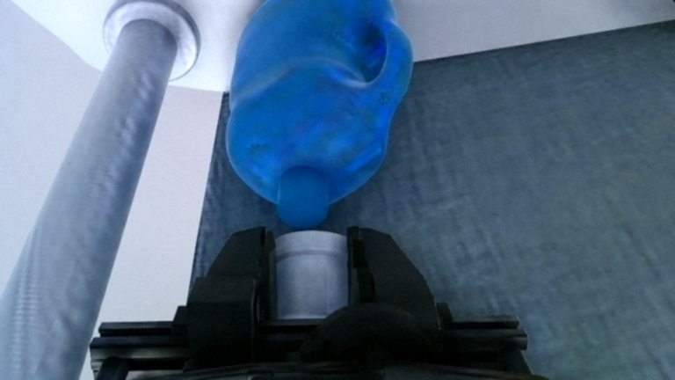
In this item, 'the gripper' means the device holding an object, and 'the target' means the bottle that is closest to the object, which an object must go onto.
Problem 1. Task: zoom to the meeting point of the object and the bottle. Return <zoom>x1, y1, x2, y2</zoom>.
<zoom>200, 120, 400, 320</zoom>
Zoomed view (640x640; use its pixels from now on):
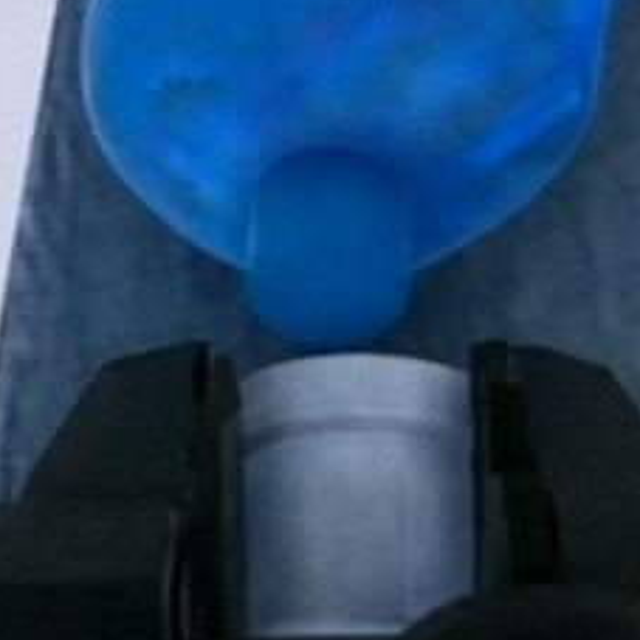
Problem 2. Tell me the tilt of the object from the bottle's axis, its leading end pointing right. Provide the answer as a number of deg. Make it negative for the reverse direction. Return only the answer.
-0.8
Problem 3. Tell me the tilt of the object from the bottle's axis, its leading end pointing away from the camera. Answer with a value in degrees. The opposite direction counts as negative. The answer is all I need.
-21.0
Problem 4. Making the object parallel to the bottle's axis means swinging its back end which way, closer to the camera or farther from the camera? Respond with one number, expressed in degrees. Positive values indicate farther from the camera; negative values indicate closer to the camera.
-21.0
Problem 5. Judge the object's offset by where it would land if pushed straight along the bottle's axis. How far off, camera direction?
7 mm too far from the camera.
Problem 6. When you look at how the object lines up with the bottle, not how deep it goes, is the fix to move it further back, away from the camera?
No
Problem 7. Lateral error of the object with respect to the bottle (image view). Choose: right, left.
Right
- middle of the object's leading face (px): (360,403)
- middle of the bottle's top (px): (327,291)
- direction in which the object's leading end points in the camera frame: [-0.01, -0.90, 0.44]
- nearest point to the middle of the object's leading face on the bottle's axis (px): (325,349)
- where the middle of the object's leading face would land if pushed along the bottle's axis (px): (361,345)
